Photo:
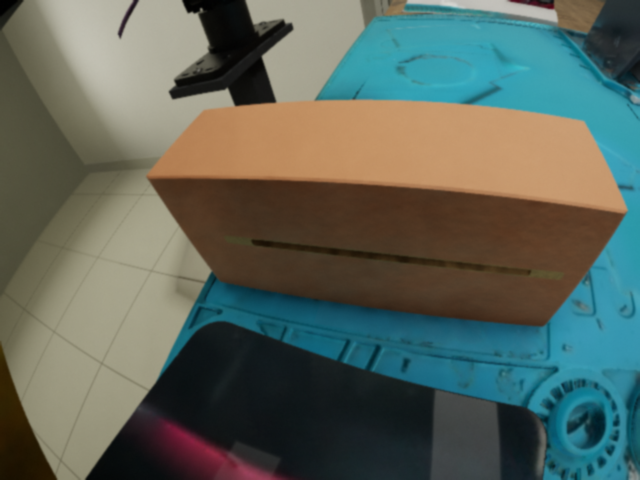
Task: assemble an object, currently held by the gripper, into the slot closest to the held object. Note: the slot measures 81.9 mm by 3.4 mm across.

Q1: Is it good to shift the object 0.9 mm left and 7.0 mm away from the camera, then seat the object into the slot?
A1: No. Tilt the object's rear end 7.8° right and 11.6° away from the camera, pivoting on its leading end. Then make that move, and guide it straight in.
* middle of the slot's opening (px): (384, 257)
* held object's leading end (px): (364, 369)
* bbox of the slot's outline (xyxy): [251, 240, 529, 274]
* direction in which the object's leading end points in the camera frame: [0.40, -0.61, 0.69]
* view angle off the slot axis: 55.0°
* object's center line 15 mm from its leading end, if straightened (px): (346, 439)
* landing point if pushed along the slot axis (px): (391, 242)
